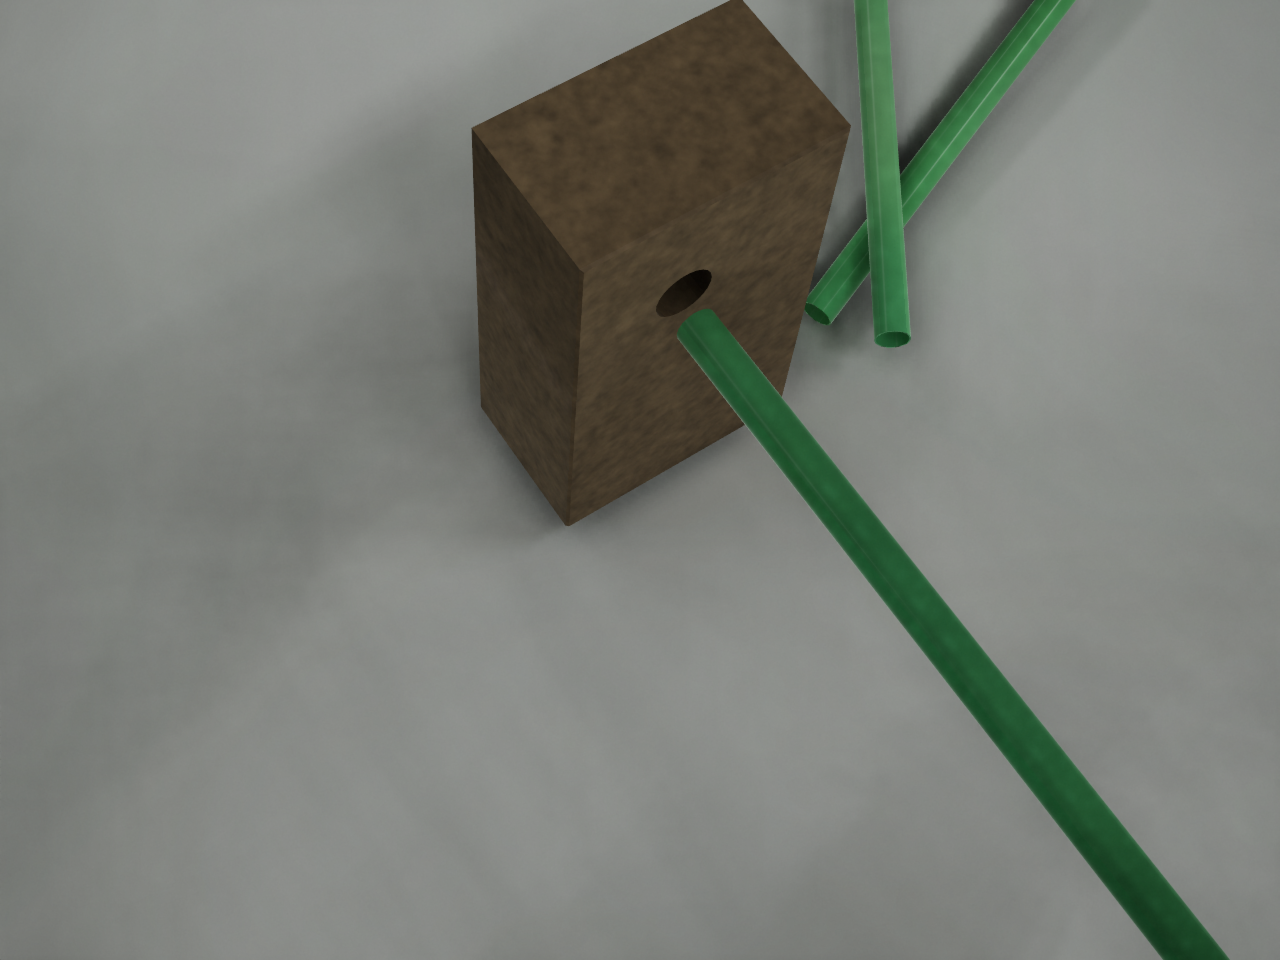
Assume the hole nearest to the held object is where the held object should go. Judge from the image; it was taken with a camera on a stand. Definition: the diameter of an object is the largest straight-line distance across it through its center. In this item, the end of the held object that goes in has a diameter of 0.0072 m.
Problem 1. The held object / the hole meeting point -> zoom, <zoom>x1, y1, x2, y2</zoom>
<zoom>550, 160, 850, 460</zoom>
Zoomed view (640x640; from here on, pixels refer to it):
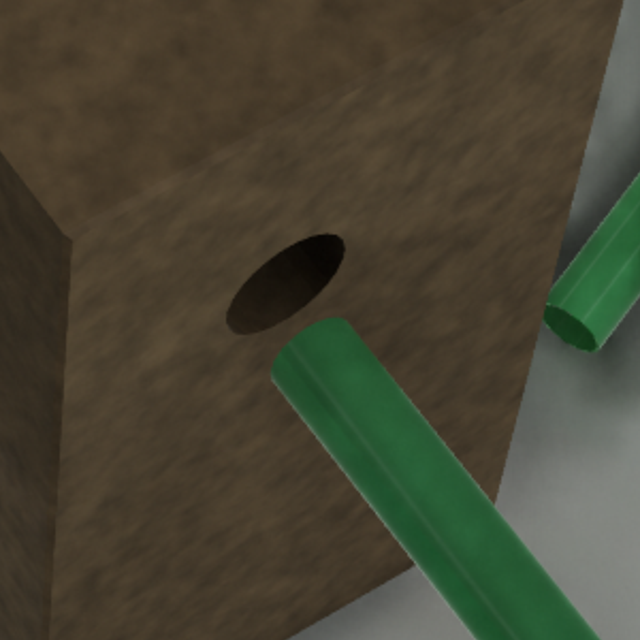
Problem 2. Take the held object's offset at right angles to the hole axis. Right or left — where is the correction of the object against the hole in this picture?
Right
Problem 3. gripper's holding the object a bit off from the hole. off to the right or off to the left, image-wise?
to the left
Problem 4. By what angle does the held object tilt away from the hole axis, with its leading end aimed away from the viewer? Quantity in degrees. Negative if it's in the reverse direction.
+3
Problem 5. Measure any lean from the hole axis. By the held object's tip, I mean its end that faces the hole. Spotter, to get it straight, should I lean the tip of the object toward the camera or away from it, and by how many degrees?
Toward the camera, 3°
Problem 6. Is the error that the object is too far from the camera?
No
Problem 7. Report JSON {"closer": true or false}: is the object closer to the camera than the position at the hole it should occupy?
{"closer": true}
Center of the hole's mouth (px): [285, 284]
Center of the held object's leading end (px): [309, 351]
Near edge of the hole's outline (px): [267, 261]
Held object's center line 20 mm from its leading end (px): [460, 542]
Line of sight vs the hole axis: 66°
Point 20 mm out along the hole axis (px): [433, 472]
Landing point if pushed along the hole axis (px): [243, 266]
